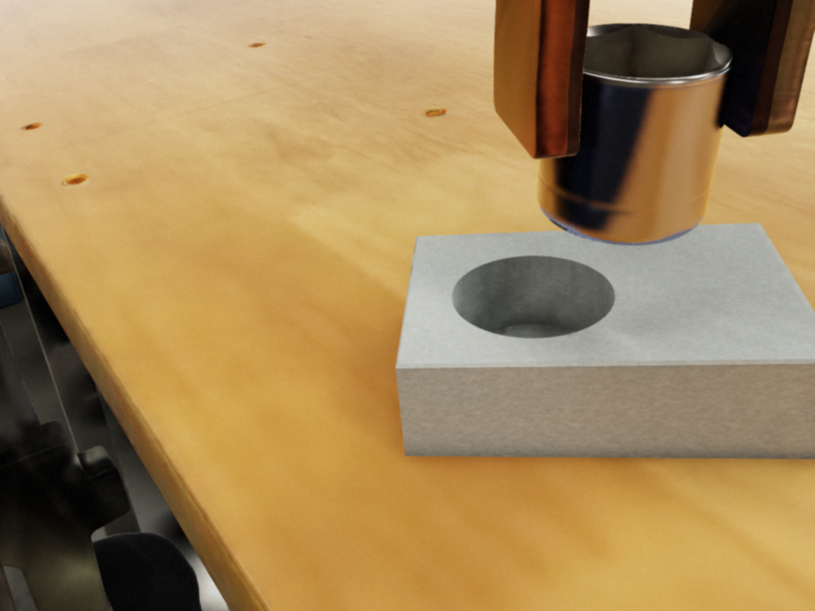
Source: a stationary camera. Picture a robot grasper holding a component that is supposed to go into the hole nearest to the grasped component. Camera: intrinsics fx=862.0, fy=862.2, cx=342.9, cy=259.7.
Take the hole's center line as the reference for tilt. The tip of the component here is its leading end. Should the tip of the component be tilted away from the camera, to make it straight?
No
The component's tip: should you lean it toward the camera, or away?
toward
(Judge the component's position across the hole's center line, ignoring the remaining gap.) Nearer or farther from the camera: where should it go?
farther
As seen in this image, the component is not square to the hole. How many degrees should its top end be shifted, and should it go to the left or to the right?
5 degrees, to the left
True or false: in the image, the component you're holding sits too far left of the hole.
False
